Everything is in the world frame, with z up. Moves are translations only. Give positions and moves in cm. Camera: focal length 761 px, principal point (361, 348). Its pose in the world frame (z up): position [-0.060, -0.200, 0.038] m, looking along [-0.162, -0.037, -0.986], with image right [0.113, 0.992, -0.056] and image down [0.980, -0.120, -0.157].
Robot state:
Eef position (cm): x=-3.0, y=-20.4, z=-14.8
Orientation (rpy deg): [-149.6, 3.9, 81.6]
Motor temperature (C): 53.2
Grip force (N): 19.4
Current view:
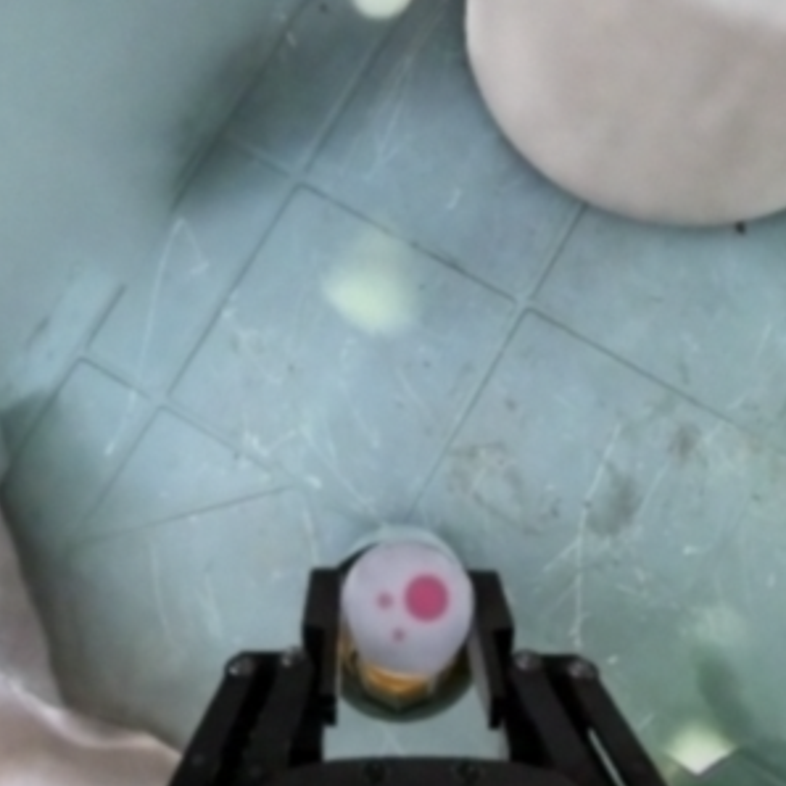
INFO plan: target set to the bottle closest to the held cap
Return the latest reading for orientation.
[-149.6, 3.9, 81.6]
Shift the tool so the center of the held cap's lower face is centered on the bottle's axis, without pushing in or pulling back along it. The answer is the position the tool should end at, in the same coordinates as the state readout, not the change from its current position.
x=-1.6, y=-20.7, z=-14.8
